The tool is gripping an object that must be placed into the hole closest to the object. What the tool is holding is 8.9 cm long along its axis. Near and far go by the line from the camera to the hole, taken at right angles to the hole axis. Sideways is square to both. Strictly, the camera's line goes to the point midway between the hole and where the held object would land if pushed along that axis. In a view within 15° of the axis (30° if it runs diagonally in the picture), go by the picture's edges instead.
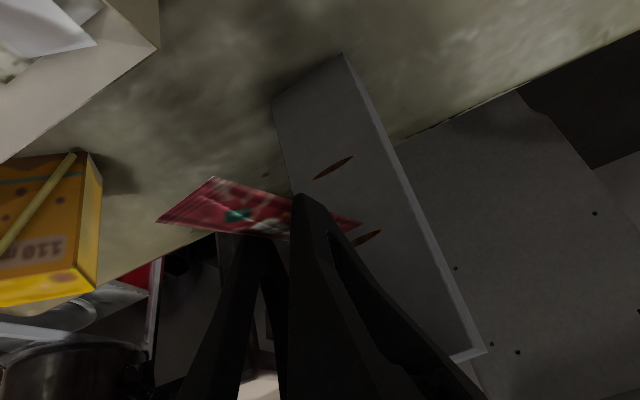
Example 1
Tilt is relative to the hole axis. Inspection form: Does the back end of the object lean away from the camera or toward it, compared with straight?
The back end leans 6° toward the camera.

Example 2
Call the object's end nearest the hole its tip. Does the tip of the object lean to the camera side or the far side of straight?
It leans to the far side, by 6°.

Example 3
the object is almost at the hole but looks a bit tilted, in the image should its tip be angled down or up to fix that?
its tip should be angled down.

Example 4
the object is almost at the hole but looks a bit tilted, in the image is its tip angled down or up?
its tip is angled up.

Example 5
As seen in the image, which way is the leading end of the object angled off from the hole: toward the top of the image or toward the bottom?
top

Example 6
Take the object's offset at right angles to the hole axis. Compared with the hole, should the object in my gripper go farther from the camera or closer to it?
It should go closer to the camera.

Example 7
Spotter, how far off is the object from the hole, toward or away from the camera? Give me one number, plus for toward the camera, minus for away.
-2.5 mm

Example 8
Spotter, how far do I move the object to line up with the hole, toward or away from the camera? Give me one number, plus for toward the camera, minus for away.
+2.5 mm
